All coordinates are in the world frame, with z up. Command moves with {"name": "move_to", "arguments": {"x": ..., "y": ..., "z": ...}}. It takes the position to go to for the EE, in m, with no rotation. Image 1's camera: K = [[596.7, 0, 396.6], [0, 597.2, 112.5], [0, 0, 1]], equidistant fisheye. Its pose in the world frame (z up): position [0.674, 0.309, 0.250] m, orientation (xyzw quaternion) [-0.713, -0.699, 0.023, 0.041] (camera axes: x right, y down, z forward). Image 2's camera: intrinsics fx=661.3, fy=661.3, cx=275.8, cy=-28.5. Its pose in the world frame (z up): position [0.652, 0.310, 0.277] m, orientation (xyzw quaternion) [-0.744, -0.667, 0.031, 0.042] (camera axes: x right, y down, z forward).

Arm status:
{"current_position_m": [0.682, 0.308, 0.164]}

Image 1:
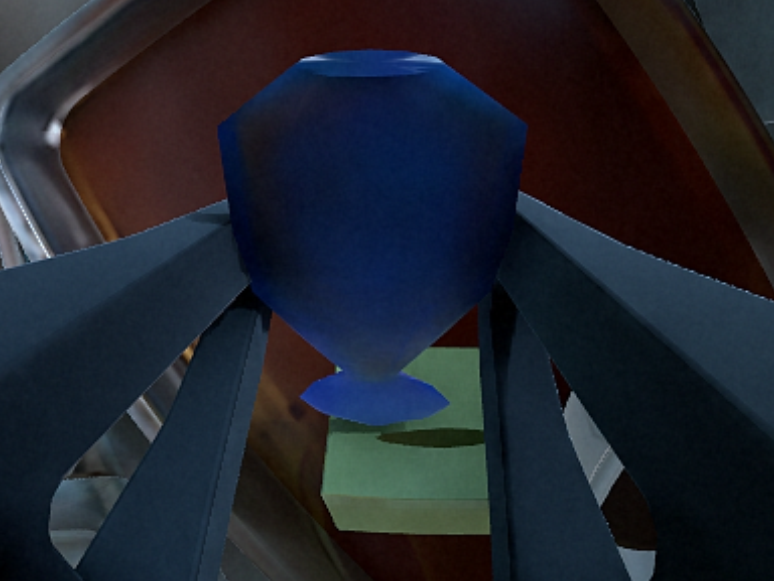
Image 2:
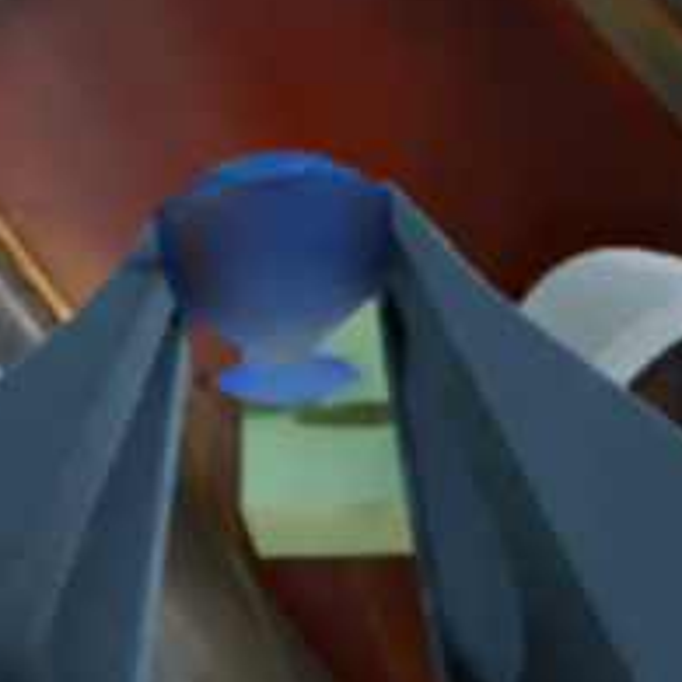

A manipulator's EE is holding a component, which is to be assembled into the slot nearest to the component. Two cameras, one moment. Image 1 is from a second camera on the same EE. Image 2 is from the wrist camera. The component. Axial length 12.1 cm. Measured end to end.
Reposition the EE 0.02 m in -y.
{"name": "move_to", "arguments": {"x": 0.682, "y": 0.288, "z": 0.164}}
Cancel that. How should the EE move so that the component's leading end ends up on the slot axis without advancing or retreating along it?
{"name": "move_to", "arguments": {"x": 0.685, "y": 0.325, "z": 0.167}}
